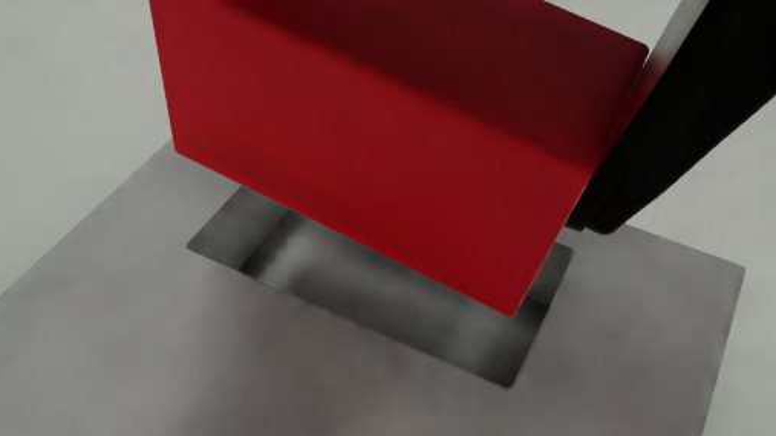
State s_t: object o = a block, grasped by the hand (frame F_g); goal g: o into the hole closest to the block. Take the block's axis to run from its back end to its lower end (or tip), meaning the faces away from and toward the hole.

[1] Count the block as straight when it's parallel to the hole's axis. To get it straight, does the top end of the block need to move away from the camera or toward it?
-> Away

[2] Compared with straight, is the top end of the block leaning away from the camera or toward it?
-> Toward

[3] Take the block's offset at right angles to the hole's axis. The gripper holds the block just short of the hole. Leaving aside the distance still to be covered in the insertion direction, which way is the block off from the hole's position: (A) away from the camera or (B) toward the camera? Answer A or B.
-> A

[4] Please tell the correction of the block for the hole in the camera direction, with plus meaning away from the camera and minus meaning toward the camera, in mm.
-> -2.4 mm

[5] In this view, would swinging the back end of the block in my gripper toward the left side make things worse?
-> No

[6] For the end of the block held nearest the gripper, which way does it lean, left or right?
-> right
